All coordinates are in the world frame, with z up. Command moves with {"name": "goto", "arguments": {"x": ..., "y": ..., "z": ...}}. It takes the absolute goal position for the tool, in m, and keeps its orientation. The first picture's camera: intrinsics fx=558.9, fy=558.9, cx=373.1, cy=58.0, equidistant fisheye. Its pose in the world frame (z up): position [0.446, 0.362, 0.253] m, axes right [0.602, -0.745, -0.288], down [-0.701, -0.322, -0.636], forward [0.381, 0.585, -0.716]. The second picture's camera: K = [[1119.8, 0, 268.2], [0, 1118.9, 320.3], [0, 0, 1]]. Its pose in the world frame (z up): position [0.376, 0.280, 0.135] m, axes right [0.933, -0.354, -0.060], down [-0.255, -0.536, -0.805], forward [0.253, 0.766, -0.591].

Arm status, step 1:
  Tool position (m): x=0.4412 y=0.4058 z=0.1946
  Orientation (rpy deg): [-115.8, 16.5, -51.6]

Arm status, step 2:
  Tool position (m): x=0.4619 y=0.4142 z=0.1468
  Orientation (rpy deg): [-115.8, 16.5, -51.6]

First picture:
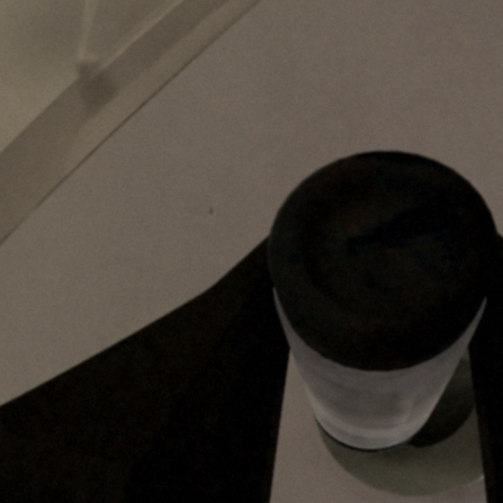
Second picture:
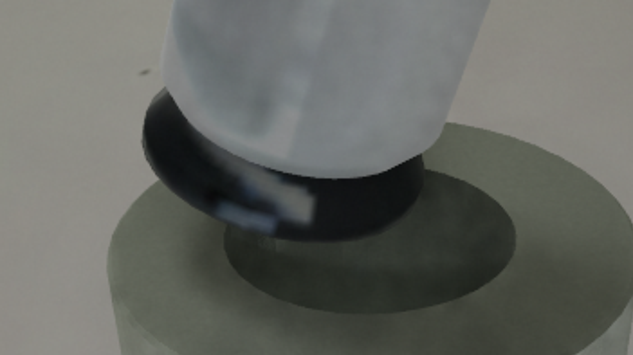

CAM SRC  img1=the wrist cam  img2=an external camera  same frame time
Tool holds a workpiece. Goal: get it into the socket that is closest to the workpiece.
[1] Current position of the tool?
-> x=0.4619 y=0.4142 z=0.1468
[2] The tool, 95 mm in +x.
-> {"name": "goto", "arguments": {"x": 0.5569, "y": 0.4142, "z": 0.1468}}
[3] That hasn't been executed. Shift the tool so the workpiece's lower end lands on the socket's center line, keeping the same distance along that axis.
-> {"name": "goto", "arguments": {"x": 0.4723, "y": 0.4054, "z": 0.1468}}
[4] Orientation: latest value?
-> [-115.8, 16.5, -51.6]
